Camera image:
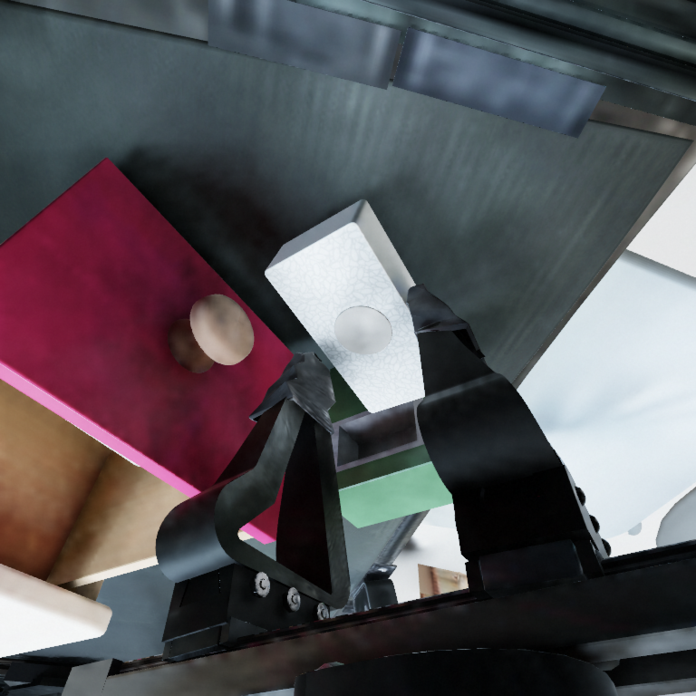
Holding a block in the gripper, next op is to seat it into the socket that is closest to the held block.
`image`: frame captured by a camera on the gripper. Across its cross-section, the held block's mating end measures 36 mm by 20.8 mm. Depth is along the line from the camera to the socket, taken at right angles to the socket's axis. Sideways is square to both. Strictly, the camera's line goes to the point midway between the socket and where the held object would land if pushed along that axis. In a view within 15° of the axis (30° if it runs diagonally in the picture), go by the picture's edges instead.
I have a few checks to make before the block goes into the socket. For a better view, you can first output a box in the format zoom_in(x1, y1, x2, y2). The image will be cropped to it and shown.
zoom_in(240, 130, 590, 480)
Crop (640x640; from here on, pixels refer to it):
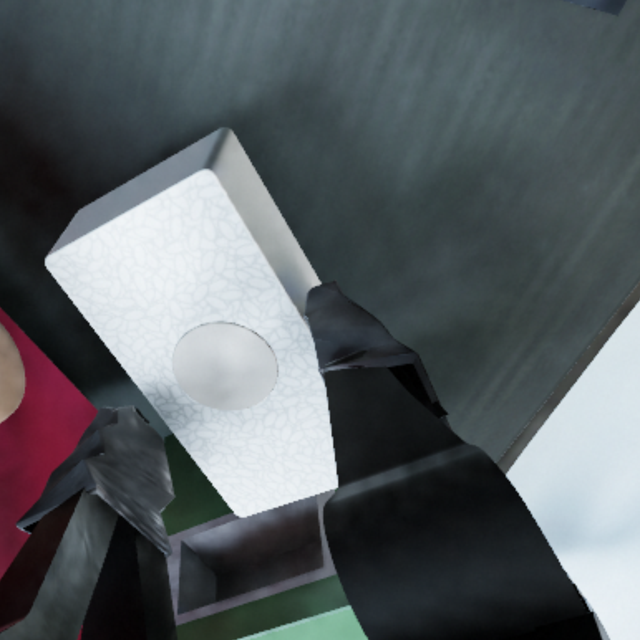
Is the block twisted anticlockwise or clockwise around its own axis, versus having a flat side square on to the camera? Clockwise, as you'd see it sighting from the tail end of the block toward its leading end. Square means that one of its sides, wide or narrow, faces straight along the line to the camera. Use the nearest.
clockwise
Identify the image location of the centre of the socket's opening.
(247, 552)
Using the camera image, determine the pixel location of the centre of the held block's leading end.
(316, 463)
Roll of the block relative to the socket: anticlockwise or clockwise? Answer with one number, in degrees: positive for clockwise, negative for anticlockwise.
5
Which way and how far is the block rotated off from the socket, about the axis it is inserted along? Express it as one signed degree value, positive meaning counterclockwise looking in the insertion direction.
-5°
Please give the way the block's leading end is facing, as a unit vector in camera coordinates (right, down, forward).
[0.53, 0.73, 0.43]
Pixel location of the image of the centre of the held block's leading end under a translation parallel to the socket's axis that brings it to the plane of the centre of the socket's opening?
(340, 495)
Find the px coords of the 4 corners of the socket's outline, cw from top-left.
(181, 539), (316, 490), (324, 567), (177, 615)
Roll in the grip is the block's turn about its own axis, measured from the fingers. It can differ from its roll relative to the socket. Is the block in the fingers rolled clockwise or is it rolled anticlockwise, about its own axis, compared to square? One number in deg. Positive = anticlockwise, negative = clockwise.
-6
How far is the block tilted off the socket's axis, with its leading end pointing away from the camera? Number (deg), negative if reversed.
-8
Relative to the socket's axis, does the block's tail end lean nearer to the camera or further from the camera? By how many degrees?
further, 8 deg
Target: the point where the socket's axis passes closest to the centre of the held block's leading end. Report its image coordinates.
(220, 523)
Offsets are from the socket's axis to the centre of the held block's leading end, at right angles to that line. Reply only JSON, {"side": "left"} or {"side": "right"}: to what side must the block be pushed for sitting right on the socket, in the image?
{"side": "left"}
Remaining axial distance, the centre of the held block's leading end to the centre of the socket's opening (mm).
12.0 mm
